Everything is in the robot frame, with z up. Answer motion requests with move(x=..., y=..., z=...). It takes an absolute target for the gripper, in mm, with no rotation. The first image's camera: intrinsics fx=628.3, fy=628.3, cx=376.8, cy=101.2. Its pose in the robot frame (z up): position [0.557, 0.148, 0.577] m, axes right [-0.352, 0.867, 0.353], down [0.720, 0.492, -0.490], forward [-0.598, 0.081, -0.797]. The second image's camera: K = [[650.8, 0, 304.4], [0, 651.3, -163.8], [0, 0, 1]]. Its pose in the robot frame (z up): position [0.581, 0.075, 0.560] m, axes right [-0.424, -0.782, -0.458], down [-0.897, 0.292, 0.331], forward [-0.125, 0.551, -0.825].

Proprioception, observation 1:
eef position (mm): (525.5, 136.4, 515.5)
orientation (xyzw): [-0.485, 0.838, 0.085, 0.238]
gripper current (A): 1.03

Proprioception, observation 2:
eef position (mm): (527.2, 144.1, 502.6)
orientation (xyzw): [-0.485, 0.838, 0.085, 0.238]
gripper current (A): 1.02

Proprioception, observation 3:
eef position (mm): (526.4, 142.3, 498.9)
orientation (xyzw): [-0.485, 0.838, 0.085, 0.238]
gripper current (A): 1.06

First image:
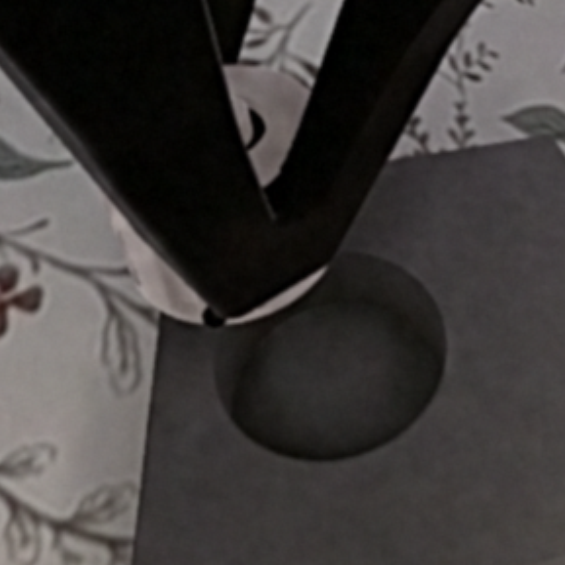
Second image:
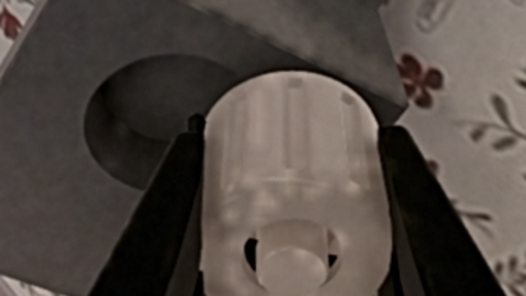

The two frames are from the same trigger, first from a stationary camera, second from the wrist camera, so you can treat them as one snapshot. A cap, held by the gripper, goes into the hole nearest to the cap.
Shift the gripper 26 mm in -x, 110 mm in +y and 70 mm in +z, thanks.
move(x=500.4, y=252.3, z=568.9)
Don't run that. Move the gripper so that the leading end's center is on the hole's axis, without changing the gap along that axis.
move(x=533.5, y=156.2, z=508.8)
